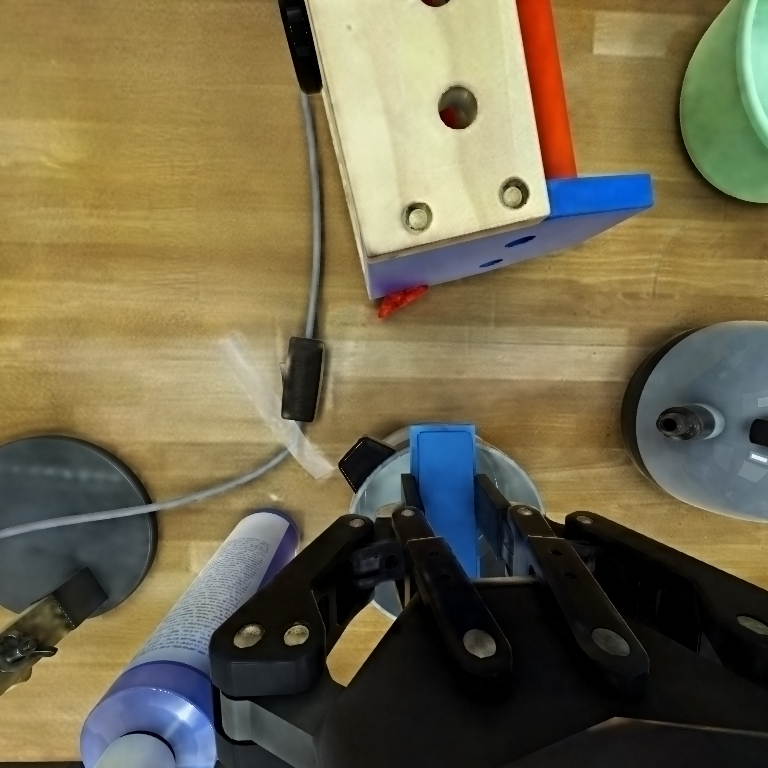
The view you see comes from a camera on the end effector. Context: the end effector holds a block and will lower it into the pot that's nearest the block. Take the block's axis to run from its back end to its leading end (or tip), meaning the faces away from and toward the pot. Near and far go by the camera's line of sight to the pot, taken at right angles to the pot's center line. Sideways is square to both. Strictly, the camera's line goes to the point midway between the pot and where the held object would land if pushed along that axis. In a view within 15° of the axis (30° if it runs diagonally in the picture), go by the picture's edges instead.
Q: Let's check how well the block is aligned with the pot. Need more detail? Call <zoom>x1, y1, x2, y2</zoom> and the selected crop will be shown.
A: <zoom>260, 240, 700, 680</zoom>
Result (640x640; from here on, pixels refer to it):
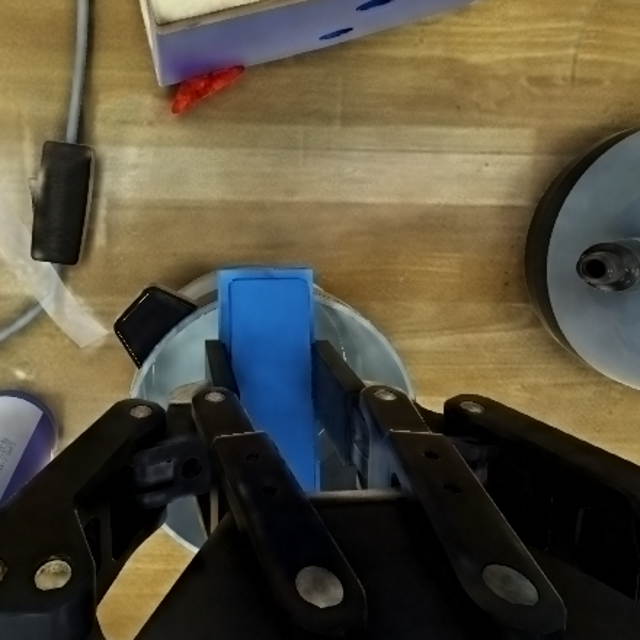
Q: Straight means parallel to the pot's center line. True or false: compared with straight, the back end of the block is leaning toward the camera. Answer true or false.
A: true
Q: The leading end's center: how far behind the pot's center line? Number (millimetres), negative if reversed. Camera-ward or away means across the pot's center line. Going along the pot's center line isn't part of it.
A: -30
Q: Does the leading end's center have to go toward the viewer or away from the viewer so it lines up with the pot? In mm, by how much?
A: Away, 30 mm
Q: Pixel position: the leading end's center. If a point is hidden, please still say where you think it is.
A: [264, 405]
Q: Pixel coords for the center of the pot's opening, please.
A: [271, 435]
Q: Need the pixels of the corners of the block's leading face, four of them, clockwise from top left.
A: [217, 269], [304, 267], [314, 547], [222, 549]
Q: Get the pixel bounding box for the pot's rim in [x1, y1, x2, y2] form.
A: [132, 297, 411, 563]
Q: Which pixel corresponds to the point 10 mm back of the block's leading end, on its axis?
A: [270, 415]
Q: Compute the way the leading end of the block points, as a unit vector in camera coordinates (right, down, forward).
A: [-0.02, 0.08, 1.00]
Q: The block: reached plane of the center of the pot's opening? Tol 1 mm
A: No
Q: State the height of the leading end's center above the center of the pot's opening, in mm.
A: 29 mm
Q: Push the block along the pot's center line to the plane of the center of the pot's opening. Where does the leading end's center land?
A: [250, 369]
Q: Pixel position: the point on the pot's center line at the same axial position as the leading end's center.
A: [289, 481]
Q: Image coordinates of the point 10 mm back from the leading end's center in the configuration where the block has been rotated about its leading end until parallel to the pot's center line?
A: [270, 421]
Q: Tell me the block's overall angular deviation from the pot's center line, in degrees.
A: 11°
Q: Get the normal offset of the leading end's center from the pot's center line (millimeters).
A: 30 mm
